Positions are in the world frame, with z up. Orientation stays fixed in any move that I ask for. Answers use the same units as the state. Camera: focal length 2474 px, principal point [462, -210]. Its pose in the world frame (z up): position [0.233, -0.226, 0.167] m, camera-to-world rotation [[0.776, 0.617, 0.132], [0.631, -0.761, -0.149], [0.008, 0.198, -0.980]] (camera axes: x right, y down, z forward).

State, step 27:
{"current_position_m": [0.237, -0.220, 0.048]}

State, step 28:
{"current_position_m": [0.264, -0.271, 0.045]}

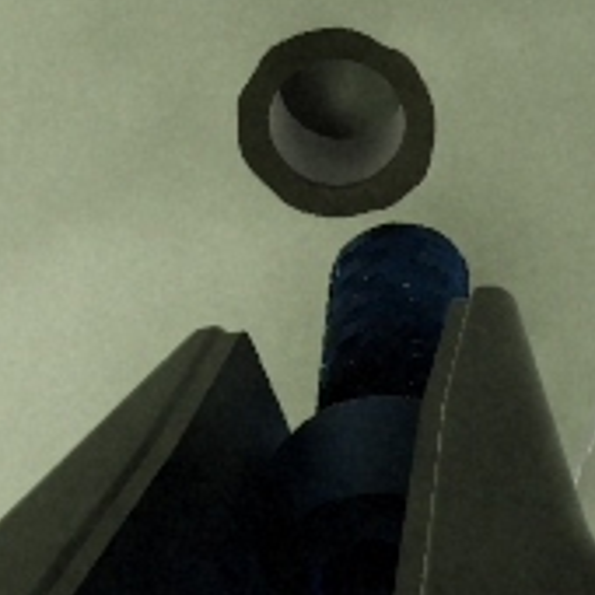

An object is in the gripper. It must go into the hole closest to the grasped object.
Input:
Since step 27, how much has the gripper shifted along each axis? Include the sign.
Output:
[0.027, -0.051, -0.003]

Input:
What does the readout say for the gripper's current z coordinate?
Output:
0.045 m

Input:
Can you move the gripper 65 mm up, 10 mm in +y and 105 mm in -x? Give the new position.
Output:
[0.159, -0.261, 0.110]
